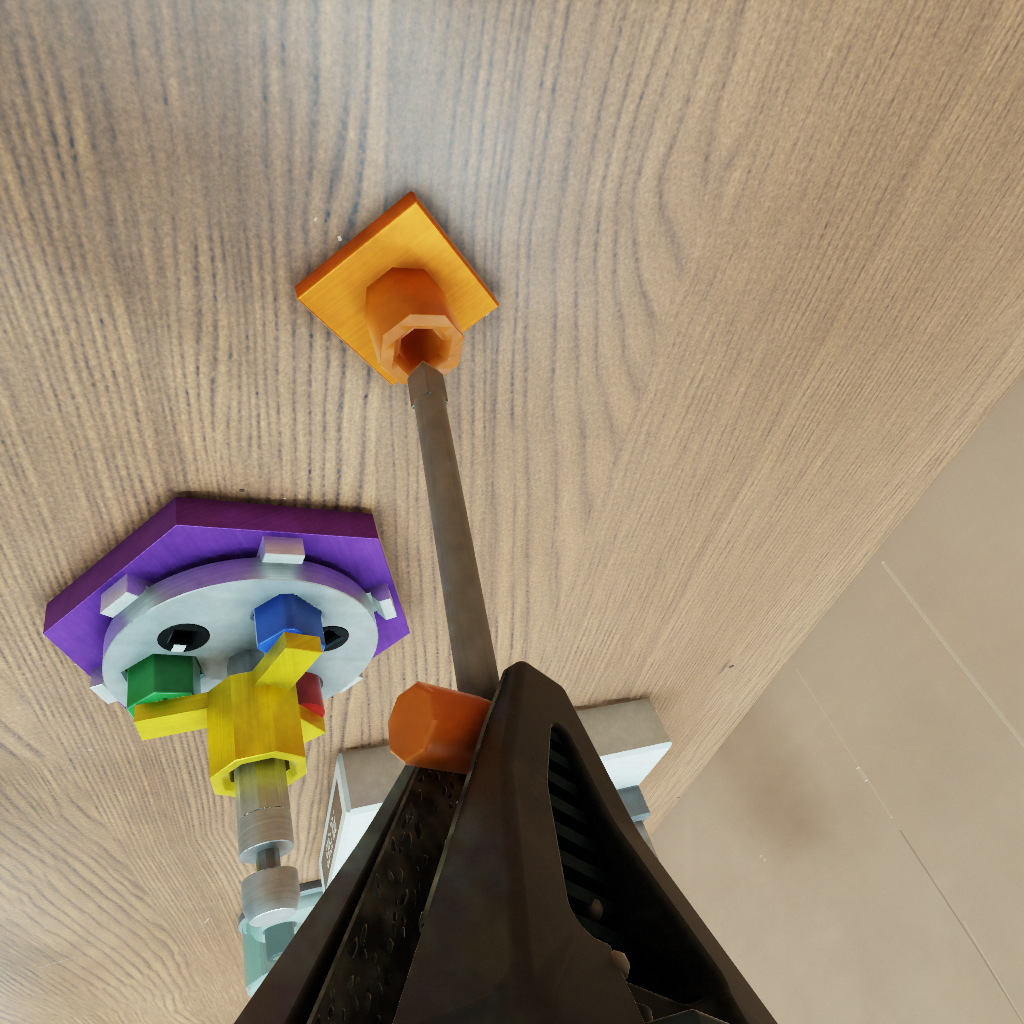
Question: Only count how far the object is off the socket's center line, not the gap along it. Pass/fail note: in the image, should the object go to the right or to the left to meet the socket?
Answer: To the right
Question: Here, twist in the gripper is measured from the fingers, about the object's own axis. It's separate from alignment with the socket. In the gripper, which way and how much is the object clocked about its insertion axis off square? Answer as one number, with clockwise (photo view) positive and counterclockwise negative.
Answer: -5°
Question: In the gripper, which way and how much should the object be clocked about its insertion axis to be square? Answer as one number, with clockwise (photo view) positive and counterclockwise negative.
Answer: 5°
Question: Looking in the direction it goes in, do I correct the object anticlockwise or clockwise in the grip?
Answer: clockwise
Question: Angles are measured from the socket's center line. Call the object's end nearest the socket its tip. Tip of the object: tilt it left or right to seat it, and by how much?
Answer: Left by 7°
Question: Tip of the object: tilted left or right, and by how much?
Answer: Right by 7°
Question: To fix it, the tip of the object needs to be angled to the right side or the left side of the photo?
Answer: It needs to be angled to the left side.
